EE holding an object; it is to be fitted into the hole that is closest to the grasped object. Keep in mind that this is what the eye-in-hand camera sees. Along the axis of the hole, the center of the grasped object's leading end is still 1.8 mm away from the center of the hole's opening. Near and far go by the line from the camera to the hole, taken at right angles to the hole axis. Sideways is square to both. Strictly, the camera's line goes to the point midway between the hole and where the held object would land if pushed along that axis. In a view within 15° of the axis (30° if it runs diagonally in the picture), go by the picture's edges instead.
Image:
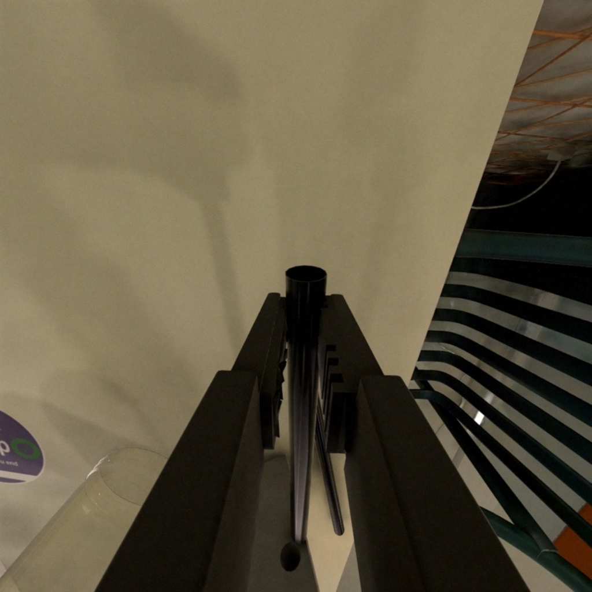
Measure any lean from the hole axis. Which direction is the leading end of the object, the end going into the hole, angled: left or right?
left
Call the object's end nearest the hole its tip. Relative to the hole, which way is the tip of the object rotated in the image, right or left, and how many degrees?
Left, 5.6 degrees
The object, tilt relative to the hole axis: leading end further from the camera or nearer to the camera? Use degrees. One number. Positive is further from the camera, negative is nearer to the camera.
14.4
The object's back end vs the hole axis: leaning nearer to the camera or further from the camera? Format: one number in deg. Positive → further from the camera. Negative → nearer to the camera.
-14.4
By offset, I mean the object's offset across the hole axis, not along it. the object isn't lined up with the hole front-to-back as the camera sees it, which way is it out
back, away from the camera
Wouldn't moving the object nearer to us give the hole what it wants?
Yes
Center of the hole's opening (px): (290, 556)
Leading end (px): (298, 532)
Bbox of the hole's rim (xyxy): [280, 541, 300, 571]
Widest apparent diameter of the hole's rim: 30 px
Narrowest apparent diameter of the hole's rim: 20 px
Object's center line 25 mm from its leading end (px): (299, 518)
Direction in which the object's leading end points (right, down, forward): [0.00, 0.87, 0.49]
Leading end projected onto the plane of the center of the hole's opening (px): (299, 533)
